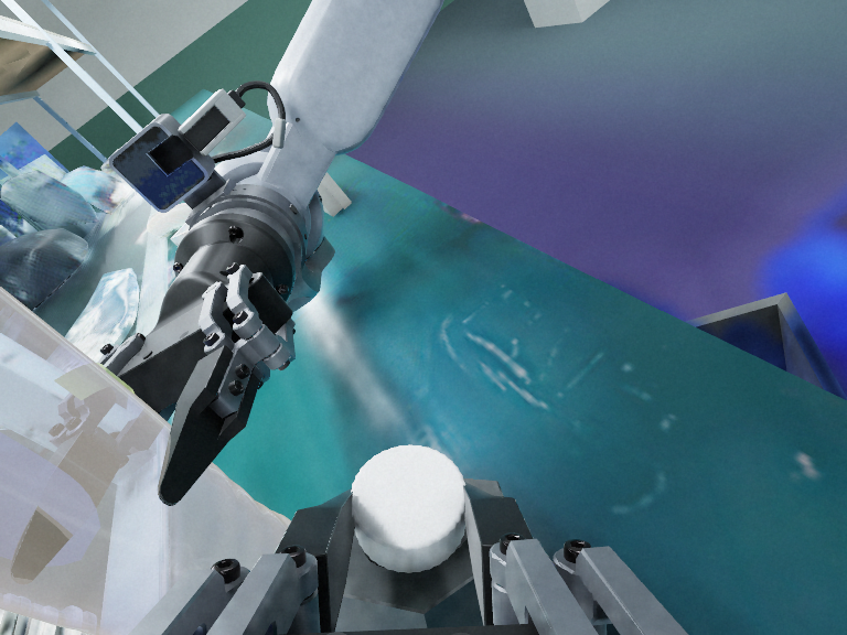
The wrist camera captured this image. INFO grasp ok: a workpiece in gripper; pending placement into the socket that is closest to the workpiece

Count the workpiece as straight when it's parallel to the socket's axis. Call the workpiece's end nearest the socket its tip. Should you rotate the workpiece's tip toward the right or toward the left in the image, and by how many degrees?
Toward the right, 5°
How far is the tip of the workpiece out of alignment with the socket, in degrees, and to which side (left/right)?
5 degrees, left
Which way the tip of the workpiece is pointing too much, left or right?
It points too much to the left.
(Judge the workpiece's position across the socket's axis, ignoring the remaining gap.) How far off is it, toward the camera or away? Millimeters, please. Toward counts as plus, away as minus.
+7.8 mm
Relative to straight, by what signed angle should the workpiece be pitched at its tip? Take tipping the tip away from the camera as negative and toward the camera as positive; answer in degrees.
+27°
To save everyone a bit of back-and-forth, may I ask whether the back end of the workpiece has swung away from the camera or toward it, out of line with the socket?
Toward
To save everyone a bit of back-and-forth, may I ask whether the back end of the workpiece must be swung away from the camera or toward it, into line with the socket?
Away
